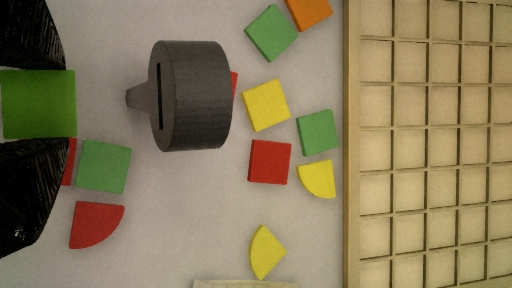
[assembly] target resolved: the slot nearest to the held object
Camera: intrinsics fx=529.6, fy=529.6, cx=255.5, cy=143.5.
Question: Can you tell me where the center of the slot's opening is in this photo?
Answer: (159, 96)

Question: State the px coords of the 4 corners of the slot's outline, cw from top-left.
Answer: (156, 63), (160, 62), (163, 130), (159, 129)

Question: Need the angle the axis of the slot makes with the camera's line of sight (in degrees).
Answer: 76°

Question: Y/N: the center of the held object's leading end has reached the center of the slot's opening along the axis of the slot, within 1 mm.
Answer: No

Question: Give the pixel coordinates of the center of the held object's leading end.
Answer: (76, 103)

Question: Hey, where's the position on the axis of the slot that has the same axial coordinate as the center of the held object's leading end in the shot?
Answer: (75, 99)

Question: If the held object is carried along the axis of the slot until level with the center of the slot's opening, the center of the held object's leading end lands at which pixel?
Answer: (160, 101)

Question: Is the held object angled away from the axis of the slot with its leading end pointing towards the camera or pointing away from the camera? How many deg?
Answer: Towards, 7°

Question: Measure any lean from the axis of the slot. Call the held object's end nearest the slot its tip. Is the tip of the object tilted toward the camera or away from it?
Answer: toward

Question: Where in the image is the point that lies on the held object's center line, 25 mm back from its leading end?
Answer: (3, 104)

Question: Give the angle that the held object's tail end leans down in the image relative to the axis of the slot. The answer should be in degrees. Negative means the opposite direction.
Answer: -1

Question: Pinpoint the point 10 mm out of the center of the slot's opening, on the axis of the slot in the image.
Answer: (134, 97)

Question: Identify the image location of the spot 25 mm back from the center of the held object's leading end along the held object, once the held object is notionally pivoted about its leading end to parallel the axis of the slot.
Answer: (2, 105)
